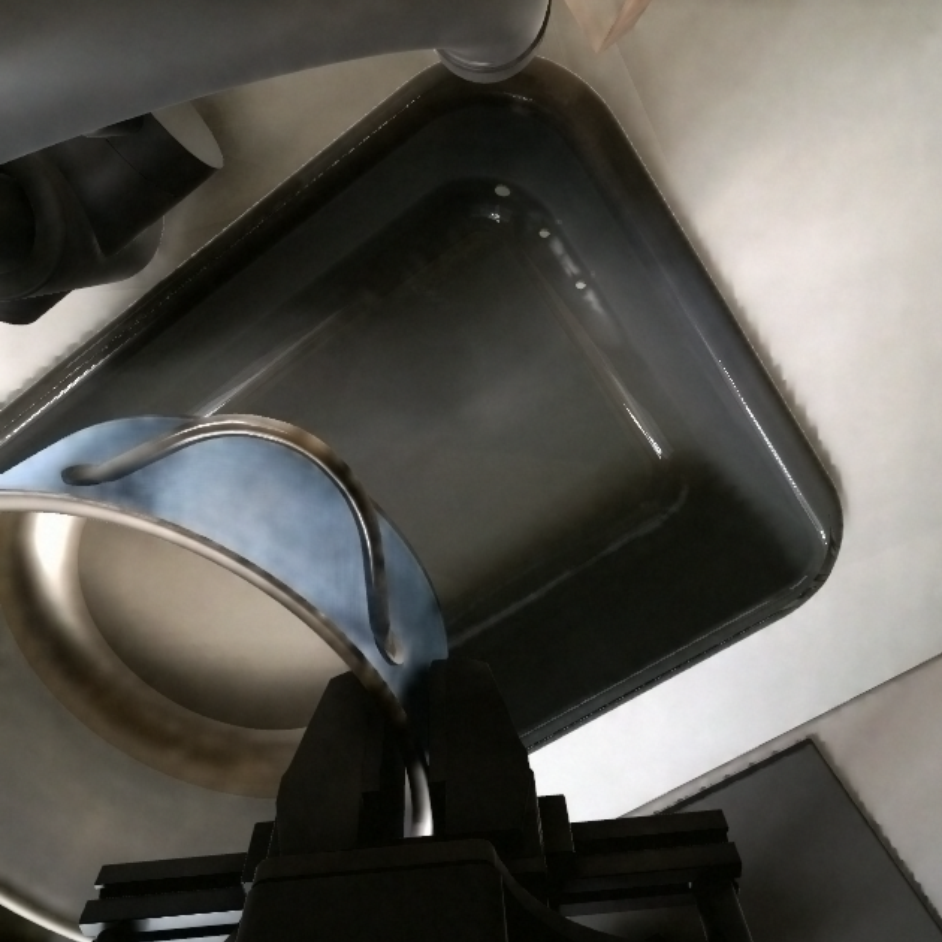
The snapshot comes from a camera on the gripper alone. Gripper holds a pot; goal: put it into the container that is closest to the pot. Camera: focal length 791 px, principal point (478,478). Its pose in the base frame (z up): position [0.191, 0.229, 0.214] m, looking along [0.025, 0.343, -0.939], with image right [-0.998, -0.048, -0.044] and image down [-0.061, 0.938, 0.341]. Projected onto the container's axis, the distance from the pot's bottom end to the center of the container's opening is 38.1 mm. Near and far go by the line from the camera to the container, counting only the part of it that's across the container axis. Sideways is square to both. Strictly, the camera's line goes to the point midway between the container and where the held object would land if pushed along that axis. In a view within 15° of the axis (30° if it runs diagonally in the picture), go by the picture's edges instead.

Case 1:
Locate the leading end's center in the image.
(234,607)
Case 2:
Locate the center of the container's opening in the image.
(358,549)
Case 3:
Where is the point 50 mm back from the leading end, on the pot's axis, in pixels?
(125,764)
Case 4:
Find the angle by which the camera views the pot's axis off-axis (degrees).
45°
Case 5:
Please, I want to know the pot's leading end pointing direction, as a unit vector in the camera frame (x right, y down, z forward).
[0.15, -0.46, 0.88]
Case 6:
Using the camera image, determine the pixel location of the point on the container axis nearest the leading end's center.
(329,615)
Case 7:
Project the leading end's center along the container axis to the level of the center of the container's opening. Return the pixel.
(277,542)
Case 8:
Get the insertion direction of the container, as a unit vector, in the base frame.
[0.00, 0.00, -1.00]
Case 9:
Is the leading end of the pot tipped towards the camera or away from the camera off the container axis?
Towards
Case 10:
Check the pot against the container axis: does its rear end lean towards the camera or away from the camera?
Away
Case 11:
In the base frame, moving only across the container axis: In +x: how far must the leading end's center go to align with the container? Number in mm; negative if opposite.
-23.7
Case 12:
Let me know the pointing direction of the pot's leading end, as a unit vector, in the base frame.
[-0.10, -0.14, -0.99]
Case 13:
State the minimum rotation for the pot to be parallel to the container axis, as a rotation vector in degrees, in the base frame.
[8, -6, 0]
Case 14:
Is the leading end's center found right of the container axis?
No
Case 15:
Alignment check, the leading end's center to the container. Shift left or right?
Right
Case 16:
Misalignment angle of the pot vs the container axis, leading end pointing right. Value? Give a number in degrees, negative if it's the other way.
1
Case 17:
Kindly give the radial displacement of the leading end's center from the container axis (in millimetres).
23.7 mm
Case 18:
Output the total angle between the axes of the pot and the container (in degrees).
10°
